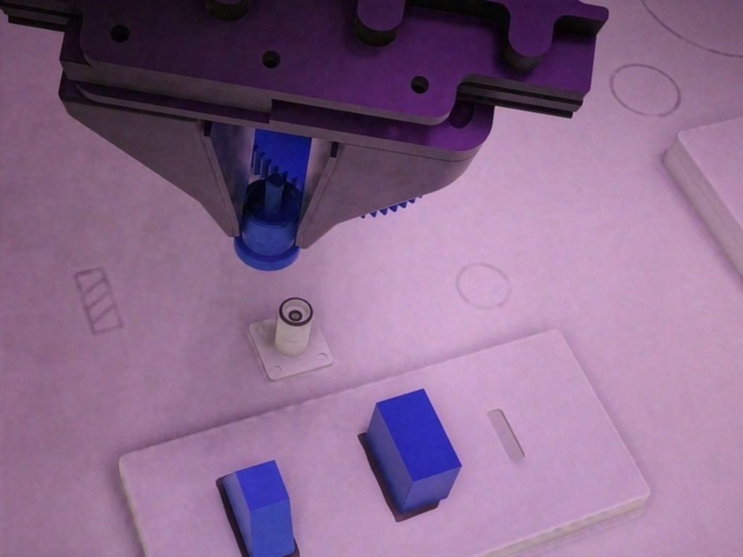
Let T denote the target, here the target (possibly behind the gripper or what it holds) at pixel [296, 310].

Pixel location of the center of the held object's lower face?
x=267, y=245
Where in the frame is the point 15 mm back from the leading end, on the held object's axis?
x=272, y=202
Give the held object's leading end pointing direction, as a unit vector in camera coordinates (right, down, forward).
[-0.14, 0.58, 0.80]
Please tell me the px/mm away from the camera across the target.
3.4
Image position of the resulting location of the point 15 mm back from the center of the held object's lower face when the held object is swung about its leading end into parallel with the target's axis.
x=272, y=202
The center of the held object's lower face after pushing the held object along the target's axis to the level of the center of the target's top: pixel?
x=258, y=328
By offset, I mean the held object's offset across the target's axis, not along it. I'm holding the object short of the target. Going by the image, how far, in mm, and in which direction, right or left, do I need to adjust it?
8.6 mm, right
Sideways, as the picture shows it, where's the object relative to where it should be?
Too far left
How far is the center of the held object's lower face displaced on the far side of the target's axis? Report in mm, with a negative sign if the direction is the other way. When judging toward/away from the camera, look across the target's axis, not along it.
-6.5
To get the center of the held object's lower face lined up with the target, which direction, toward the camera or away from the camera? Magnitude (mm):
6.5 mm away
